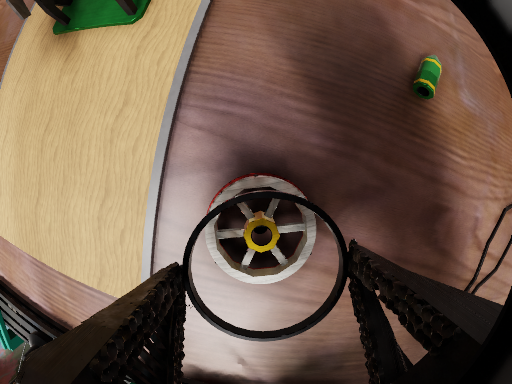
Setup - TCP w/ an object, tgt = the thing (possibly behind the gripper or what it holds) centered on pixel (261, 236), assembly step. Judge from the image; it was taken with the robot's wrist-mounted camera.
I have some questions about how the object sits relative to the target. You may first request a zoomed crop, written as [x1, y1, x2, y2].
[150, 100, 380, 330]
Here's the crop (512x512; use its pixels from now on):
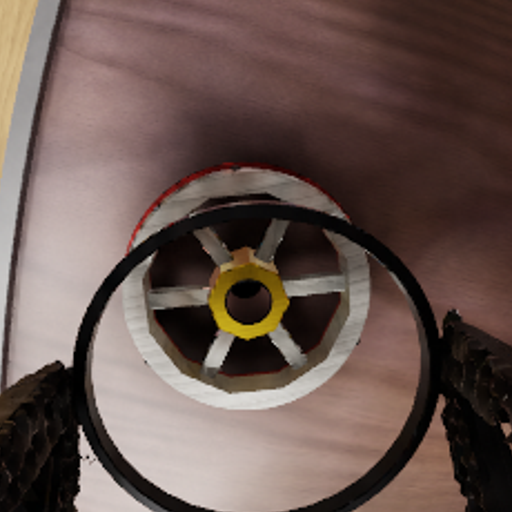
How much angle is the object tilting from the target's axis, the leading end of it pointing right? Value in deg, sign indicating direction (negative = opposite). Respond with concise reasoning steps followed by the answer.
Leading end at (259, 383)
10 mm back along its center line: (262, 405)
If it were straight, that would be at (262, 405)
The difference has a component of 0.1 px left
At about 5.59 px/mm, that's 0.1 / 5.59 = 0.0 mm
Its tail end leans asin(0.0 / 10) = 0° that way
Answer: 0
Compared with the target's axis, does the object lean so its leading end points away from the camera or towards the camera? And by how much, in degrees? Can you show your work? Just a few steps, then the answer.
Leading end at (259, 383)
10 mm back along its center line: (262, 405)
If it were straight, that would be at (262, 405)
The difference has a component of 0.1 px away from the camera
At about 4.84 px/mm, that's 0.1 / 4.84 = 0.0 mm
Its tail end leans asin(0.0 / 10) = 0° that way
Answer: 0 degrees
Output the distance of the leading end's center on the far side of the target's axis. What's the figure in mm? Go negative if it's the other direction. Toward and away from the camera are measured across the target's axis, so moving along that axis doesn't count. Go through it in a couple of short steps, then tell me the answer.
Leading end at (259, 383), target at (249, 303)
Gap along the axis ≈ 29.7 mm
Pushed straight on, it lands at (251, 334)
Its miss has a component of 31.6 px away from the camera
Scale that way ≈ 3.79 px/mm
Offset = 31.6 / 3.79 = 8.3 mm
Answer: 8.3
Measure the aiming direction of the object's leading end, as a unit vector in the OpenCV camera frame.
[-0.02, -0.08, 1.00]
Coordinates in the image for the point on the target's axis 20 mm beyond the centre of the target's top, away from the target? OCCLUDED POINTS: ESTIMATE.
(253, 328)
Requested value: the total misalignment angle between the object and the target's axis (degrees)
0
